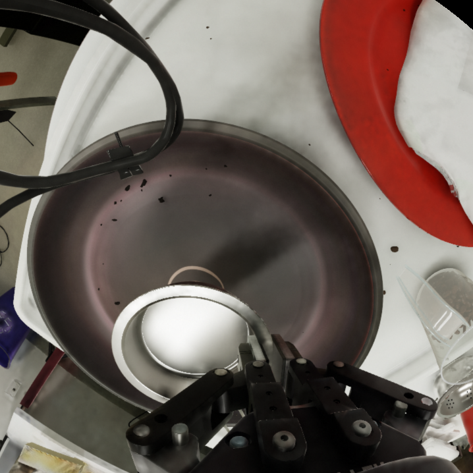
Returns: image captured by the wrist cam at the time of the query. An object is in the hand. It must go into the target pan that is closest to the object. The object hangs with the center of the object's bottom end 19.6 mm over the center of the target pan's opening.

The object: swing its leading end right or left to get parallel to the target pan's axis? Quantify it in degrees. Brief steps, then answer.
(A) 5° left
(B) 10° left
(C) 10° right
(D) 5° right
Leading end at [194, 335]
20 mm back along its center line: [191, 354]
If it were straight, that would be at [187, 356]
The difference has a component of 2.8 px right
At about 1.59 px/mm, that's 2.8 / 1.59 = 1.8 mm
Its back end leans asin(1.8 / 20) = 5° that way, so its leading end points left
=> D
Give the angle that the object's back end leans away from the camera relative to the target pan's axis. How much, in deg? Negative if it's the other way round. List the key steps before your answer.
If it were straight, the object would be seen about 46° from end-on
It's seen about 38° from end-on
Its back end leans 46 - 38 = 8° towards the camera, so its leading end points away from the camera
=> -8
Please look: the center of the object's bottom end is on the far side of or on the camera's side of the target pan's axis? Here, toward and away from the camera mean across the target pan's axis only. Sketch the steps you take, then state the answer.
Leading end at [194, 335], target pan at [182, 335]
Gap along the axis ≈ 19.6 mm
Pushed straight in, it lands at [200, 317]
Its miss has a component of 22.9 px towards the camera
Scale that way ≈ 0.93 px/mm
Offset = 22.9 / 0.93 = 24.6 mm
=> Camera's side
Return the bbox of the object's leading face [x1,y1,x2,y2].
[136, 281, 253, 376]
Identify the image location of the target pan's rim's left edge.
[32, 278]
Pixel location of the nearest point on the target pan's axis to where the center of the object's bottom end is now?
[175, 352]
